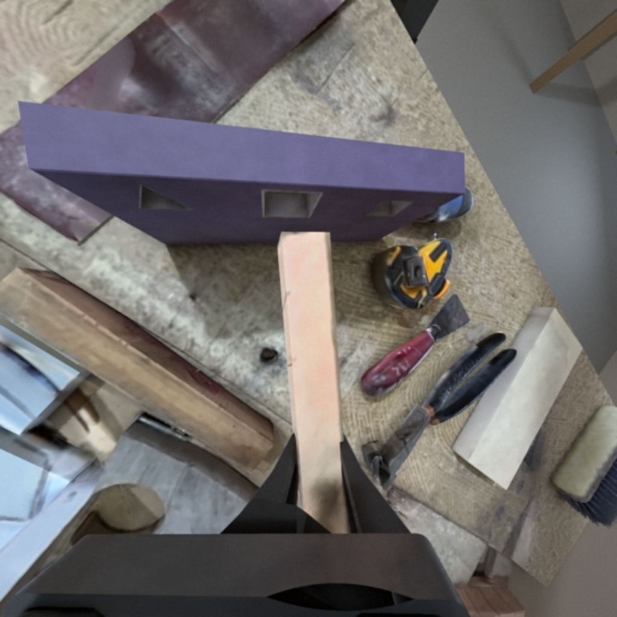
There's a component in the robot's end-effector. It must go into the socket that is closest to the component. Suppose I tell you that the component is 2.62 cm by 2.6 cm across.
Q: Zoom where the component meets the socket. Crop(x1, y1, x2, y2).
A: crop(150, 130, 480, 460)
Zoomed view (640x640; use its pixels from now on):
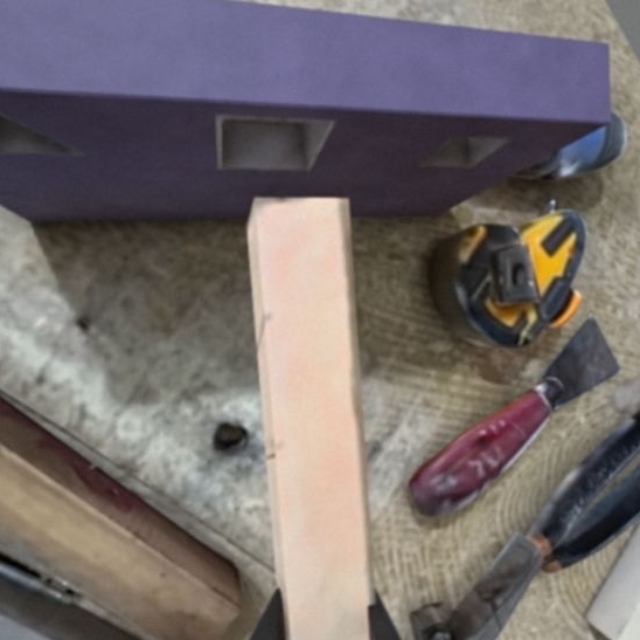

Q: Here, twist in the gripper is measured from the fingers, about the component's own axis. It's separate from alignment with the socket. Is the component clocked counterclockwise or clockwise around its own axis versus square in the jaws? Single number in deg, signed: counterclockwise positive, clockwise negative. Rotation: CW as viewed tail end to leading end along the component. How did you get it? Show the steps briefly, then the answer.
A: Across its leading end, its midline runs from [250, 213] to [333, 213]
Square in the fingers, that would run from [251, 217] to [336, 209]
So it's rolled about 17° clockwise
=> -17

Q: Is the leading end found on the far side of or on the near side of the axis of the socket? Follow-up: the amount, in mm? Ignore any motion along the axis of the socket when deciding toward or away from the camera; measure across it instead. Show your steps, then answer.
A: Leading end at [293, 213], socket at [270, 147]
Gap along the axis ≈ 24.5 mm
Pushed straight in, it lands at [286, 130]
Its miss has a component of 16.5 px to the near side
Scale that way ≈ 1.64 px/mm
Offset = 16.5 / 1.64 = 10.1 mm
=> Near side, 10.1 mm

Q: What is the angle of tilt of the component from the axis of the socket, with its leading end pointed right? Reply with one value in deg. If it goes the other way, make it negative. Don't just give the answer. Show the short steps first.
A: Leading end at [293, 213]
50 mm back along its center line: [305, 376]
If it were straight, that would be at [306, 376]
The difference has a component of 0.5 px left
At about 3.21 px/mm, that's 0.5 / 3.21 = 0.2 mm
Its tail end leans asin(0.2 / 50) = 0° that way
=> 0

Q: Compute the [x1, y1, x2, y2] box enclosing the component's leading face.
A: [246, 197, 348, 226]

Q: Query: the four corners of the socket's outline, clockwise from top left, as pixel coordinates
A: [221, 118], [329, 123], [306, 169], [222, 167]

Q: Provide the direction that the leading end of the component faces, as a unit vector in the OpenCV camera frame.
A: [-0.08, -1.00, -0.06]
